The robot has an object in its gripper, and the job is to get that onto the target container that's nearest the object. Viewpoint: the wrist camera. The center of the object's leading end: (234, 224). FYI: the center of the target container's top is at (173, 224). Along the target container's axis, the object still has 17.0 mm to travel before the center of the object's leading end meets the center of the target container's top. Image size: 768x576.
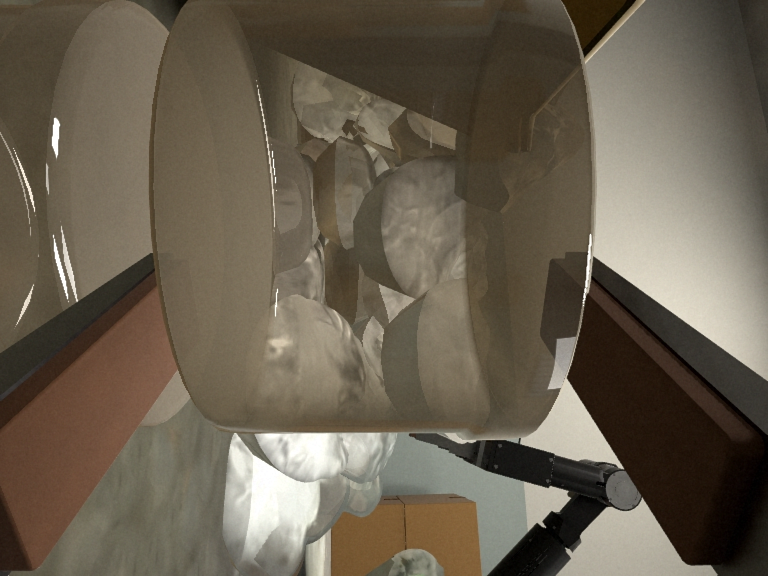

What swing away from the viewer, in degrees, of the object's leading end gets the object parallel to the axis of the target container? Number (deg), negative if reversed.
-1.7
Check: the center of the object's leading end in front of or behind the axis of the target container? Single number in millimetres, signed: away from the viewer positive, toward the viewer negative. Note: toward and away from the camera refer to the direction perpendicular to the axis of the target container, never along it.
-10.0
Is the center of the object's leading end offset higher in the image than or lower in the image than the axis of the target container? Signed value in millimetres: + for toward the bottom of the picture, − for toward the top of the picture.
-0.1
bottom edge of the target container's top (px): (184, 410)
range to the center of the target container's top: 13.0 cm
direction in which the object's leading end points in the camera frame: [-1.00, 0.01, -0.03]
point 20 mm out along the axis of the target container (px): (257, 224)
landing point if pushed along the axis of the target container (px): (157, 224)
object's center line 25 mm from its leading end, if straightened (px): (346, 224)
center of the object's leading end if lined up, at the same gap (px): (244, 224)
